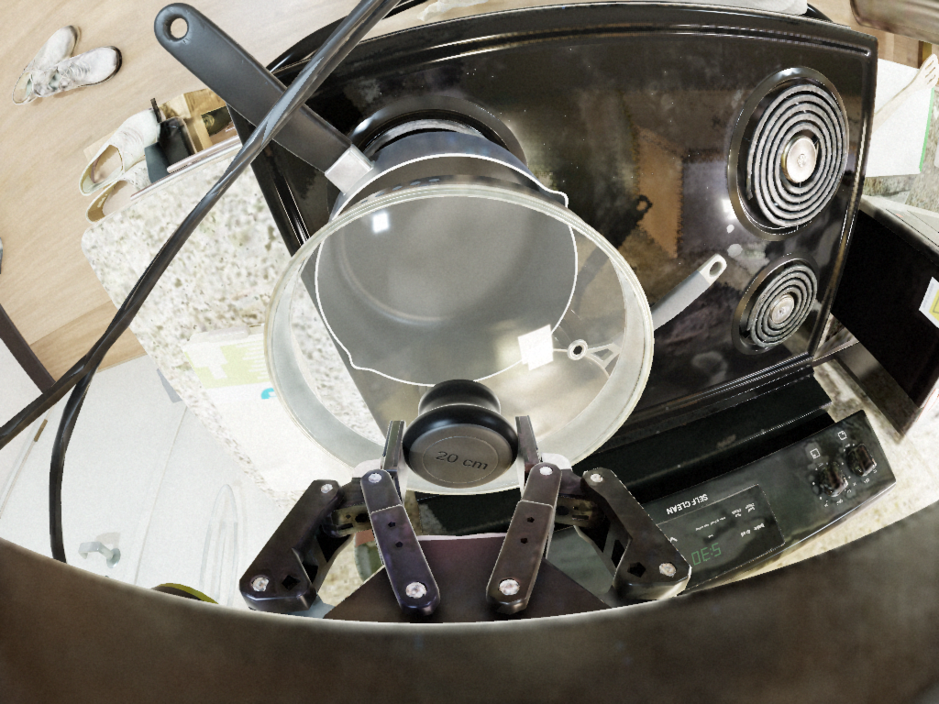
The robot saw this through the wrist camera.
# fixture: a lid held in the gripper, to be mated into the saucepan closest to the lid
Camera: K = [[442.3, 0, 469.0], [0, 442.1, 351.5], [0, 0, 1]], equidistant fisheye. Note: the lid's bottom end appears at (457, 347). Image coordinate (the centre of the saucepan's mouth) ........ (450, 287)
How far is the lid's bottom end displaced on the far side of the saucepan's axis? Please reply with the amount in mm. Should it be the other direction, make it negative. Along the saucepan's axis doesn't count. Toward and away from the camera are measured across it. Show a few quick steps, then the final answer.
Leading end at (457, 347), saucepan at (450, 287)
Gap along the axis ≈ 94.0 mm
Pushed straight in, it lands at (440, 268)
Its miss has a component of 20.9 px toward the camera
Scale that way ≈ 1.15 px/mm
Offset = 20.9 / 1.15 = 18.2 mm
Answer: -18.2

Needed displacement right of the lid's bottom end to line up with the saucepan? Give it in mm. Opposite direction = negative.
+4.1

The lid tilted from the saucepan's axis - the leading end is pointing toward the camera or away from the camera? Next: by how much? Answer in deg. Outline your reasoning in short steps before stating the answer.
If it were straight, the lid would be seen about 40° from end-on
It's seen about 36° from end-on
Its tail end leans 40 - 36 = 4° toward the camera, so its leading end points away from the camera
Answer: away, 4 deg

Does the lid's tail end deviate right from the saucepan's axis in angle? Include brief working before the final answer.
Leading end at (457, 347)
50 mm back along its center line: (459, 409)
If it were straight, that would be at (472, 411)
The difference has a component of 12.2 px left
At about 2.08 px/mm, that's 12.2 / 2.08 = 5.9 mm
Its tail end leans asin(5.9 / 50) = 7° that way, so its leading end points right
Answer: no

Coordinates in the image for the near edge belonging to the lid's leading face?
(419, 178)

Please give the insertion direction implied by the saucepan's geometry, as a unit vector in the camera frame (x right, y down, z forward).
[-0.16, -0.63, 0.76]

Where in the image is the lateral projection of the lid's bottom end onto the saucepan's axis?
(470, 368)

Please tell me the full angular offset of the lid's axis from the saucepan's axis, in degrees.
8 deg
